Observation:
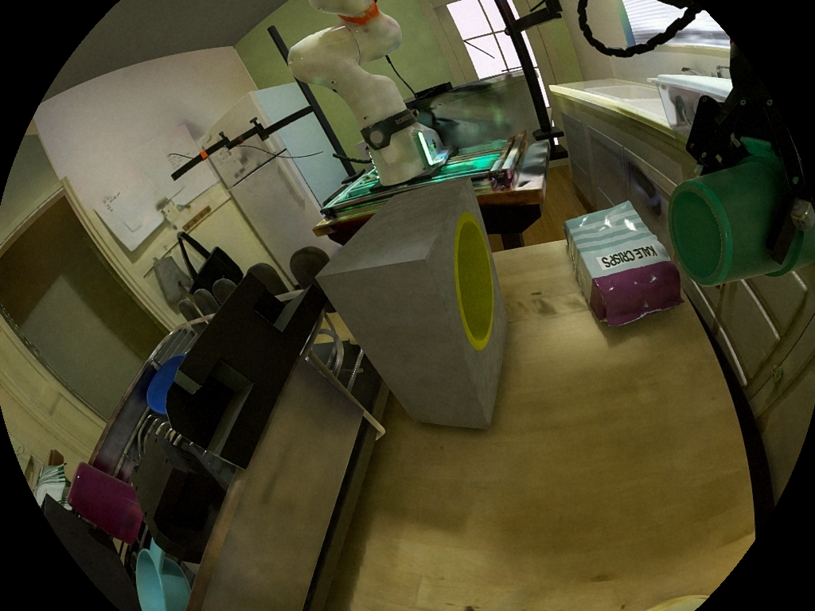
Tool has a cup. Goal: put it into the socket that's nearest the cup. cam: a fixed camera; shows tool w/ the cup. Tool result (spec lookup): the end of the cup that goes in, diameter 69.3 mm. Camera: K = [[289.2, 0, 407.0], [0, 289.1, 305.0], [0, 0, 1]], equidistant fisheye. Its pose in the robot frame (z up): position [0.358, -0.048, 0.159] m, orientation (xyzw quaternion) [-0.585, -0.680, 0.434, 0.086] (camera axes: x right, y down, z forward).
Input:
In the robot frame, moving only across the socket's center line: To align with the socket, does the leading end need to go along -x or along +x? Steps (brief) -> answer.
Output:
Move toward the bottom of the picture ≈ 16.8 mm, along [0.61, 0.00, -0.79]
Move to the far side ≈ -13.7 mm, along [-0.79, 0.00, -0.61]
x: 16.8 × 0.61 + -13.7 × -0.79 = 21.1 mm
=> +x
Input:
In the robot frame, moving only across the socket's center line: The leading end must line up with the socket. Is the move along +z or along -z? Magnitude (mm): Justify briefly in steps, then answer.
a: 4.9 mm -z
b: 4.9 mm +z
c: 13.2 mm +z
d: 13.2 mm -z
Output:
Move toward the bottom of the picture ≈ 16.8 mm, along [0.61, 0.00, -0.79]
Move to the far side ≈ -13.7 mm, along [-0.79, 0.00, -0.61]
z: 16.8 × -0.79 + -13.7 × -0.61 = -4.9 mm
=> a
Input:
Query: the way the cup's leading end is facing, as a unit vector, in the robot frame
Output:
[0.21, -0.98, -0.03]
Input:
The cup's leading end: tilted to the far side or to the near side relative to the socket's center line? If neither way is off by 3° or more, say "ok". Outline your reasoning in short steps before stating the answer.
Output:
If it were straight, the cup would be seen about 118° from end-on
It's seen about 127° from end-on
Its rear end leans 127 - 118 = 9° to the far side, so its leading end points to the near side
=> near side
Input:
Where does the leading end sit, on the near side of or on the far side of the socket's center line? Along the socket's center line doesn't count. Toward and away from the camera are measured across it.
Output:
far side
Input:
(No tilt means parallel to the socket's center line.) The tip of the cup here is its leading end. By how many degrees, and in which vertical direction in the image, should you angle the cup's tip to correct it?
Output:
9° up
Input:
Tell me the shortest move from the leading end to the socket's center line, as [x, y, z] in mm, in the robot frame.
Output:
[21.1, 0.0, -5.0]
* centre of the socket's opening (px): (478, 280)
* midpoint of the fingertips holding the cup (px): (726, 241)
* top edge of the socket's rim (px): (470, 221)
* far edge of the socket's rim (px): (490, 276)
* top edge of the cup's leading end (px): (679, 183)
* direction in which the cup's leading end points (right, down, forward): [-0.90, 0.23, 0.36]
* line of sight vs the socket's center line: 75°
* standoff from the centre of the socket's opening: 141.9 mm
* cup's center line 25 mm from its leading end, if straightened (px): (723, 233)
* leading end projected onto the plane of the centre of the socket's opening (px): (480, 252)
